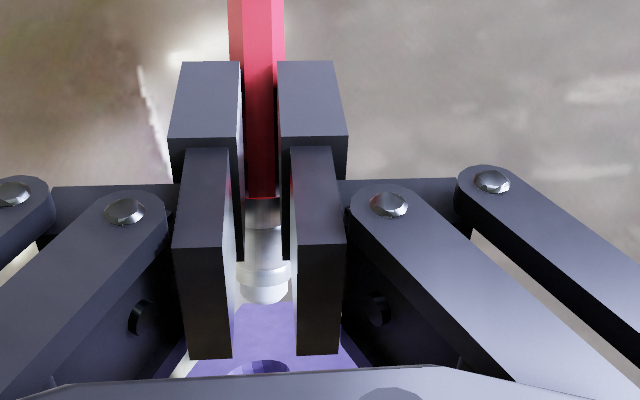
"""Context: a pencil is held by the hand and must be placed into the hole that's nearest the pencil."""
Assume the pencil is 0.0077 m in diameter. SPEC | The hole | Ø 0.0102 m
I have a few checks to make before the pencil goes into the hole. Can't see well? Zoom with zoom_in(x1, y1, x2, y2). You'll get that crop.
zoom_in(70, 20, 450, 400)
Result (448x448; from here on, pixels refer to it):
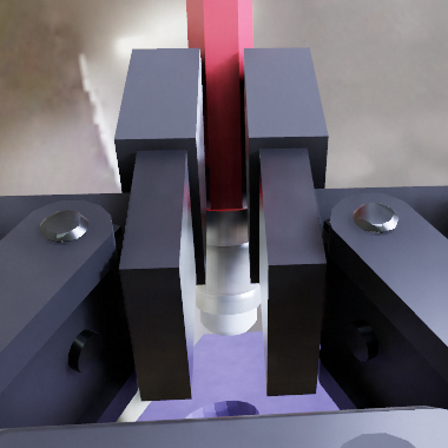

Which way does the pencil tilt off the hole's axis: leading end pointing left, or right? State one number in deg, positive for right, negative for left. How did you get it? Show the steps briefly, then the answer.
Leading end at (229, 326)
30 mm back along its center line: (221, 73)
If it were straight, that would be at (178, 76)
The difference has a component of 42.8 px right
At about 9.2 px/mm, that's 42.8 / 9.2 = 4.7 mm
Its tail end leans asin(4.7 / 30) = 9° that way, so its leading end points left
=> -9

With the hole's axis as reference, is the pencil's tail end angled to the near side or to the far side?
near side
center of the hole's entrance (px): (218, 422)
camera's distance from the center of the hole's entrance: 9.4 cm
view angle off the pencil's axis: 65°
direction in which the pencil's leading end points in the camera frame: [0.00, 0.96, 0.28]
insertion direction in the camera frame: [0.16, 0.95, 0.27]
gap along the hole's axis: 12.4 mm
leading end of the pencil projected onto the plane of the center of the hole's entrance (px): (247, 416)
